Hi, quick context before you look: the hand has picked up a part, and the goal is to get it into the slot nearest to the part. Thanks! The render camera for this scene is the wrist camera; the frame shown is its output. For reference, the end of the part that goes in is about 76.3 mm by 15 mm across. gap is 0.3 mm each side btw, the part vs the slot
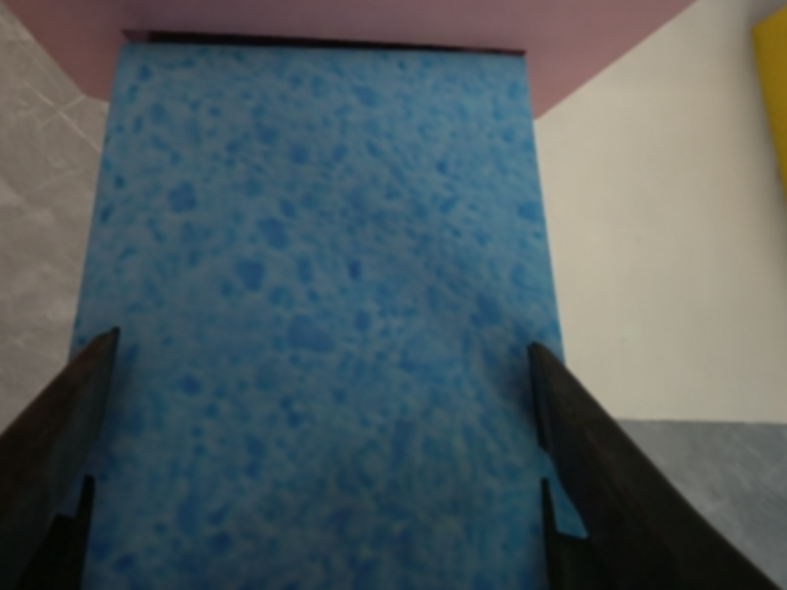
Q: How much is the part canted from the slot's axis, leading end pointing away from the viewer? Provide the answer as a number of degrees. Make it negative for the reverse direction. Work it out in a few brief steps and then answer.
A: If it were straight, the part would be seen about 67° from end-on
It's seen about 63° from end-on
Its rear end leans 67 - 63 = 4° toward the viewer, so its leading end points away from the viewer
Answer: +4
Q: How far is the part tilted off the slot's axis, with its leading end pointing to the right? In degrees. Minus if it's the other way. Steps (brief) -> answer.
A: Leading end at [319, 61]
50 mm back along its center line: [311, 335]
If it were straight, that would be at [309, 335]
The difference has a component of 1.7 px to the right
At about 6.06 px/mm, that's 1.7 / 6.06 = 0.3 mm
Its rear end leans asin(0.3 / 50) = 0° that way
Answer: 0
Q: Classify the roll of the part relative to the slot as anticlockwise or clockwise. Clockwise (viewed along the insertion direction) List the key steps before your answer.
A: Across its leading end, its midline runs from [131, 57] to [510, 66]
Matched to the slot, that would run from [128, 51] to [506, 71]
So it's rolled about 4° anticlockwise
Answer: anticlockwise
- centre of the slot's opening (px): [323, 55]
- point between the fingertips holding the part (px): [319, 361]
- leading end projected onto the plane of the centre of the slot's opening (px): [319, 55]
